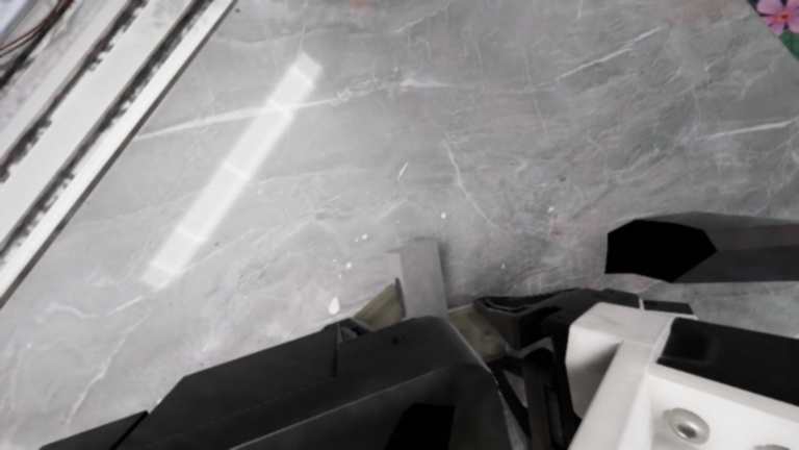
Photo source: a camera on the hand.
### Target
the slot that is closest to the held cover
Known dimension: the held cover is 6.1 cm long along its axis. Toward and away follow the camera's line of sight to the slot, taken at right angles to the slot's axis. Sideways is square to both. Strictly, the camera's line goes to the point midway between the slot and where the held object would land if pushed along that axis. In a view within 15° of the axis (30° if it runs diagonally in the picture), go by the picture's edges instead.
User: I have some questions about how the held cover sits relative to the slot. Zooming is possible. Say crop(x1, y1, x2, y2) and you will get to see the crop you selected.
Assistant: crop(310, 250, 420, 360)
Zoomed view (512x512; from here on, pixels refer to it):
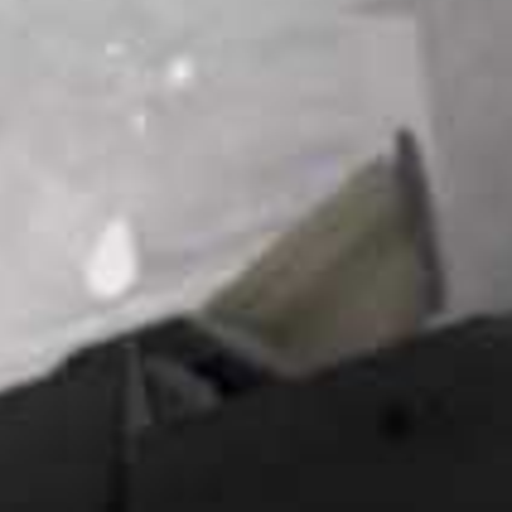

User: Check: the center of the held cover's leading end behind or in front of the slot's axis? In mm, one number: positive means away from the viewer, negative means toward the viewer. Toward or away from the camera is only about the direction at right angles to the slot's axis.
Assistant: 0.3

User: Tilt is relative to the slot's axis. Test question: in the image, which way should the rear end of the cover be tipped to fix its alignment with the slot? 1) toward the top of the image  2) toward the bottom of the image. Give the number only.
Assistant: 1

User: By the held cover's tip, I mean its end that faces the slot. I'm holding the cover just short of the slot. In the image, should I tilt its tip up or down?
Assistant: Down

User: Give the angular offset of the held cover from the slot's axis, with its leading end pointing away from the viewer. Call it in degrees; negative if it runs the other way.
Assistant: 14

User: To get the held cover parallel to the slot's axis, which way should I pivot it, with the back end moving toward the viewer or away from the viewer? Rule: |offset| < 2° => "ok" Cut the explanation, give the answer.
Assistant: away
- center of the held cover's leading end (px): (410, 227)
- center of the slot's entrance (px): (419, 223)
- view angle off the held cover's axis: 44°
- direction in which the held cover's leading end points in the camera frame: [0.50, -0.27, 0.82]
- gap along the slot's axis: 1.4 mm
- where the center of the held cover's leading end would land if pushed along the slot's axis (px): (418, 223)
